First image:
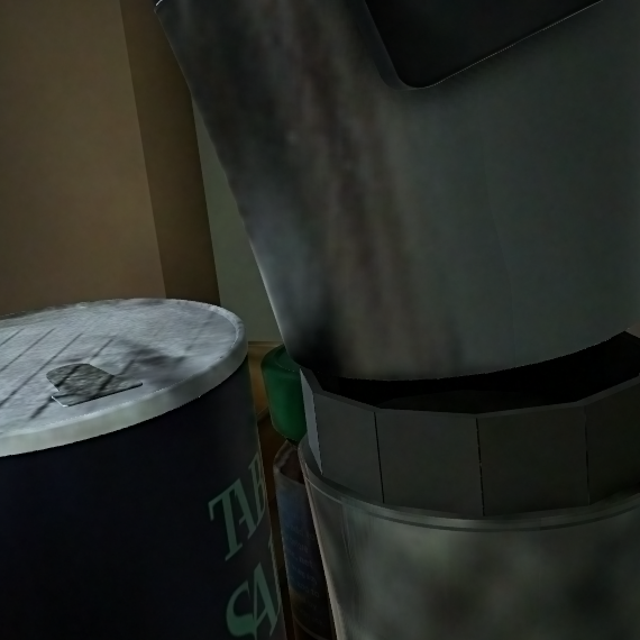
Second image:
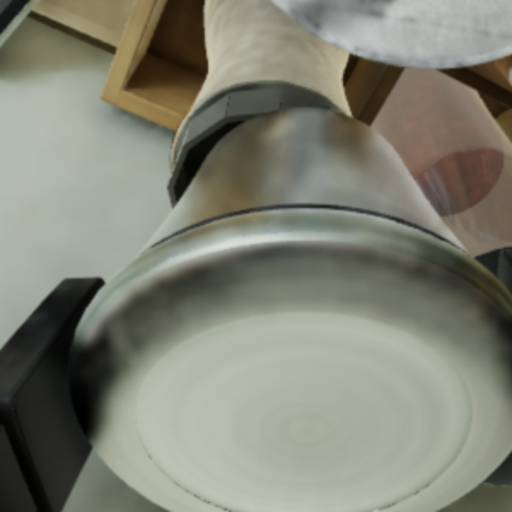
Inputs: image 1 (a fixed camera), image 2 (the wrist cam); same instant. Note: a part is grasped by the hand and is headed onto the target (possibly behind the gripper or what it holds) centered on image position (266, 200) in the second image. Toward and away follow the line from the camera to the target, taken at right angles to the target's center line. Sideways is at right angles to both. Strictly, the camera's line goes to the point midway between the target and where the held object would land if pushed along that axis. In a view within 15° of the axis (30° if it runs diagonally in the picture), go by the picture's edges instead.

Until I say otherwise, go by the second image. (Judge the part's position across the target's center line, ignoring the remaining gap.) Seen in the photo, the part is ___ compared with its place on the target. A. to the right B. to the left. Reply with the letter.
A
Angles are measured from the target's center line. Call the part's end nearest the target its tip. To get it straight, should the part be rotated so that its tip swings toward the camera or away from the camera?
Toward the camera
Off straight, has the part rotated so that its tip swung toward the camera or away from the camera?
Away from the camera
